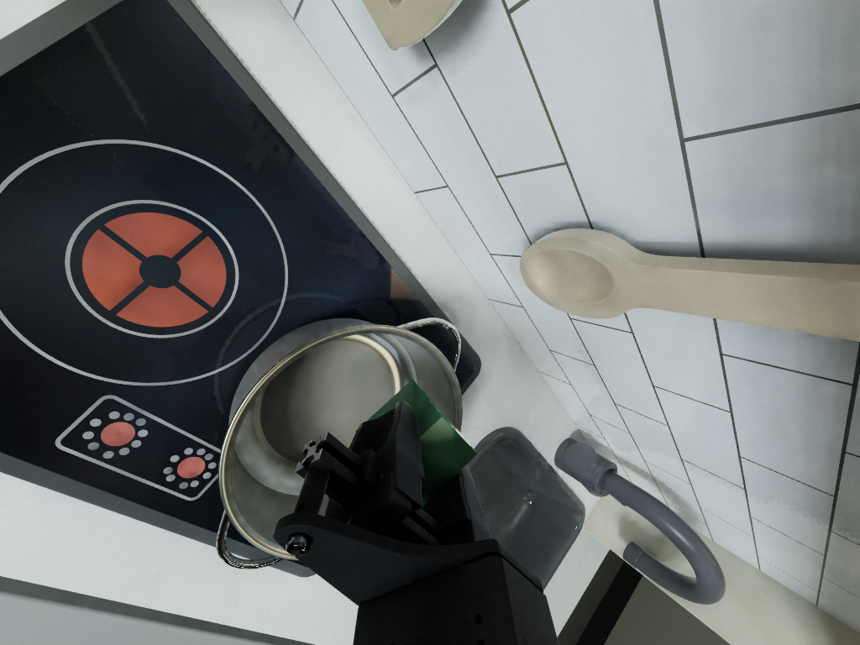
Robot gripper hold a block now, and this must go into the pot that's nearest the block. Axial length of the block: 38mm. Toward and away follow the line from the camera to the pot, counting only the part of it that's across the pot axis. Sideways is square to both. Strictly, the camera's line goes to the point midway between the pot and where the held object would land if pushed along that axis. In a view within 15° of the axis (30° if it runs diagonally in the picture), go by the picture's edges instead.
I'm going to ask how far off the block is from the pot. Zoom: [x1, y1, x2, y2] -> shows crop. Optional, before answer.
[150, 180, 610, 640]
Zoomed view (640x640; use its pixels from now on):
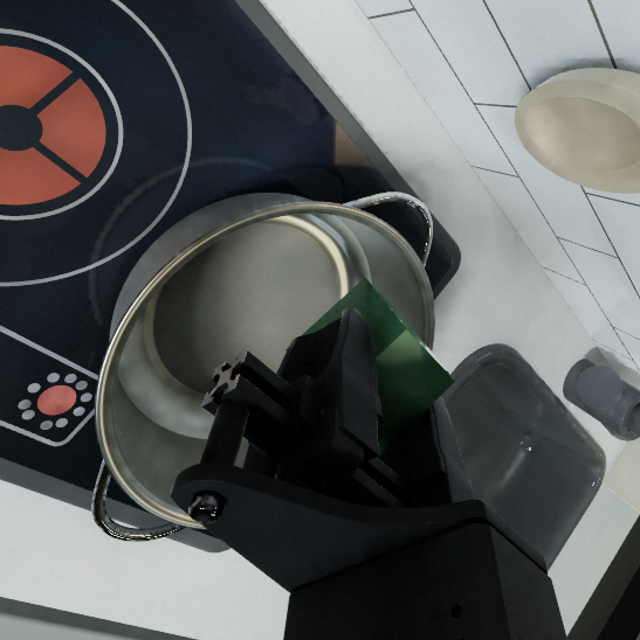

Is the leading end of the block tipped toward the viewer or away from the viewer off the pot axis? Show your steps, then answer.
If it were straight, the block would be seen about 39° from end-on
It's seen about 33° from end-on
Its back end leans 39 - 33 = 6° toward the viewer, so its leading end points away from the viewer
=> Away

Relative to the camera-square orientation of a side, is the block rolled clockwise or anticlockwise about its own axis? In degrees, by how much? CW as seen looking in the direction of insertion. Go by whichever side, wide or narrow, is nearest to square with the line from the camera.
Anticlockwise, 14°

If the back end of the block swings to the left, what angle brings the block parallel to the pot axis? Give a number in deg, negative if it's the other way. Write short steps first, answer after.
Leading end at (349, 335)
30 mm back along its center line: (376, 384)
If it were straight, that would be at (394, 379)
The difference has a component of 17.3 px to the left
At about 3.44 px/mm, that's 17.3 / 3.44 = 5.0 mm
Its back end leans asin(5.0 / 30) = 10° that way, so its leading end points to the right
=> -10

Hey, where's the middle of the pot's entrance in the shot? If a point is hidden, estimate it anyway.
(297, 370)

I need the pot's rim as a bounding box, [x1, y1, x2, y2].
[108, 212, 429, 522]

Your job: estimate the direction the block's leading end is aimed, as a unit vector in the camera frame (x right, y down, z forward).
[-0.35, -0.23, 0.91]

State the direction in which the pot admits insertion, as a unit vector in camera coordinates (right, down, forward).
[-0.53, -0.21, 0.82]

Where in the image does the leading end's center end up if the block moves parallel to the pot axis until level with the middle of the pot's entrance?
(341, 327)
